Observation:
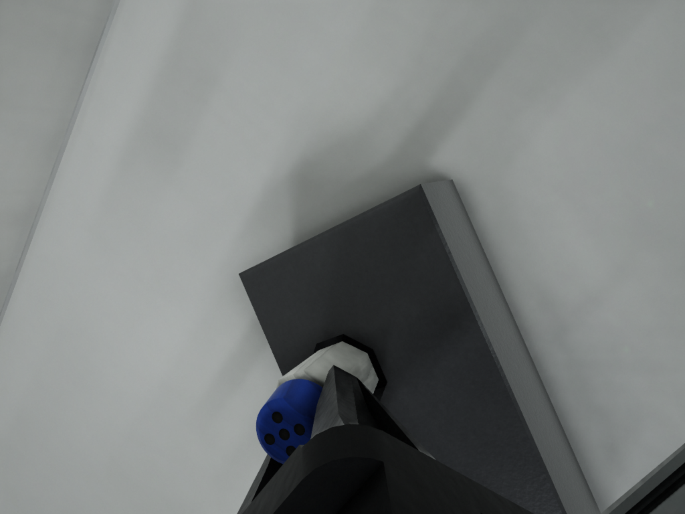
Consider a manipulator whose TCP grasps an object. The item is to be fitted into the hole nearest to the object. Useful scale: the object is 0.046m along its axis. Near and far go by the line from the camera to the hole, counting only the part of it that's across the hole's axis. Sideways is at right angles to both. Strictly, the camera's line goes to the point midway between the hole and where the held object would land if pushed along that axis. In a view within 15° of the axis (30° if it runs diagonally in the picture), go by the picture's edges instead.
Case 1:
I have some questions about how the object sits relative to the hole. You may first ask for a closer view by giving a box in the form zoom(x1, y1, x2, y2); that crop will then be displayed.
zoom(210, 234, 490, 514)
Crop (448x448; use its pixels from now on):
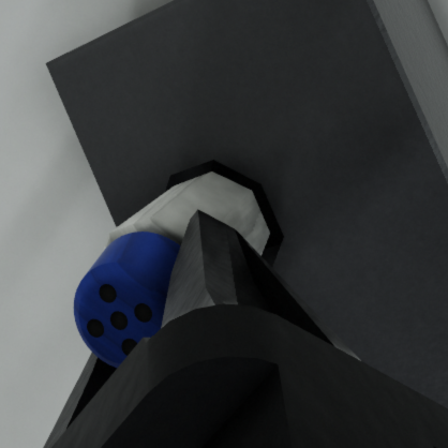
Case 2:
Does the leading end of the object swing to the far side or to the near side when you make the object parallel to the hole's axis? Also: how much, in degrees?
Near side, 7.8°
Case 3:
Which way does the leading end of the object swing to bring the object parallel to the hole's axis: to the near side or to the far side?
Near side
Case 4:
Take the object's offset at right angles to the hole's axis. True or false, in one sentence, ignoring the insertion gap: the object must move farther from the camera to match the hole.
True, it must move farther from the camera.
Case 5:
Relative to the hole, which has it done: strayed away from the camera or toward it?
toward
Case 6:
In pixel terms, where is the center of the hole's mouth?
(217, 227)
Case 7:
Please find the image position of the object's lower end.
(216, 226)
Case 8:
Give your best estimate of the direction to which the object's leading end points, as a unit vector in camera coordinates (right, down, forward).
[0.33, -0.10, 0.94]
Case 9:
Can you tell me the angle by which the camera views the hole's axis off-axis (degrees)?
34.5°
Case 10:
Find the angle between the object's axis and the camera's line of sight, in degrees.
26.7°
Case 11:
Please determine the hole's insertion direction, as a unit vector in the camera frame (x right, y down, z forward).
[0.44, -0.17, 0.88]
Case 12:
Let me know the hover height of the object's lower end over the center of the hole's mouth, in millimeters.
4 mm
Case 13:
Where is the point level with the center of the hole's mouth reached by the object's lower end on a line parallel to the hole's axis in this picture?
(224, 218)
